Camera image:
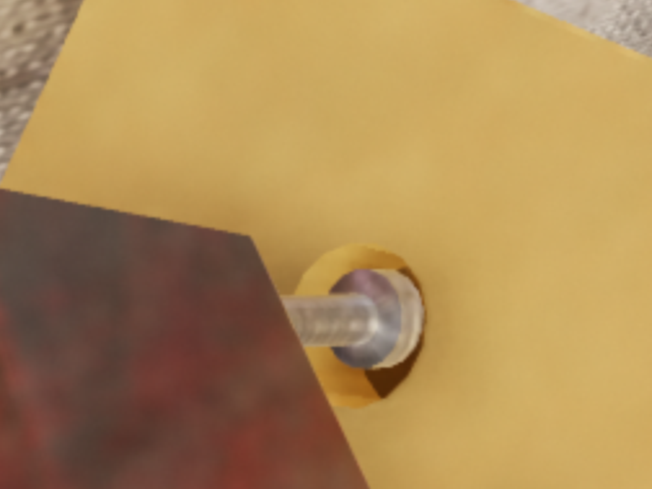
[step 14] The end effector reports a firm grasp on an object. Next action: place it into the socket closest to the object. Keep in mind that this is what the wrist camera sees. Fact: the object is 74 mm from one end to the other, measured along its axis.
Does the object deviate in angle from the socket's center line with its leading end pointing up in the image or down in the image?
up

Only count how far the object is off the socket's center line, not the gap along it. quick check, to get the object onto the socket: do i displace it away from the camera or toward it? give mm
away from the camera, 6.5 mm

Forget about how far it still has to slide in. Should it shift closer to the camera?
No

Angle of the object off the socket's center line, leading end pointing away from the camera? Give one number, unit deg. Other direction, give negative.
-4
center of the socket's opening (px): x=355, y=324
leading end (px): x=390, y=317
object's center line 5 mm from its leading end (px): x=350, y=319
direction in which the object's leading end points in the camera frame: [0.62, 0.10, 0.78]
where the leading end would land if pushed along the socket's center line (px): x=430, y=325
